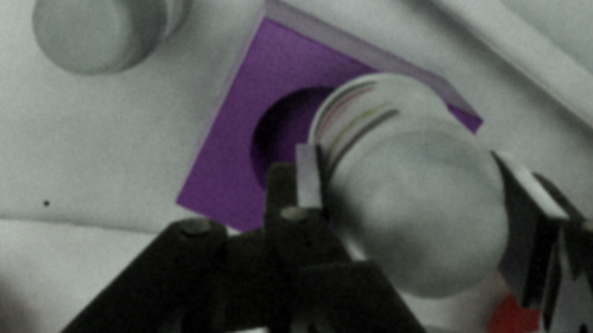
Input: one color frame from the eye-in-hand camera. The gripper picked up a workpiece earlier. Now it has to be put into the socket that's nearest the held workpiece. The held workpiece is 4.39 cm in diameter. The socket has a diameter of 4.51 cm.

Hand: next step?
Tilt the workpiece's rear end 6 degrees further from the camera, pivoting on its leading end. Move the workpiece 19 mm to the left and 3 mm further from the camera. Then push it straight in.
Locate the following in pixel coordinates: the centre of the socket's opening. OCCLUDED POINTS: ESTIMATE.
x=319, y=153
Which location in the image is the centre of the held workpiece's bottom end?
x=380, y=144
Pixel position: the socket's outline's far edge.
x=337, y=213
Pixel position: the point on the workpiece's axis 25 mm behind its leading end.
x=395, y=169
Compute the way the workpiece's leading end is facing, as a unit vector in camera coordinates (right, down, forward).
[0.04, -0.22, 0.97]
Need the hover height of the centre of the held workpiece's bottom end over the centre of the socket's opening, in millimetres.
12 mm
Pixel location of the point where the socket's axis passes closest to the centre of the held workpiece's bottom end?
x=322, y=168
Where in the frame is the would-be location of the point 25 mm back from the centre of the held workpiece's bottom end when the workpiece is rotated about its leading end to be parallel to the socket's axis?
x=395, y=179
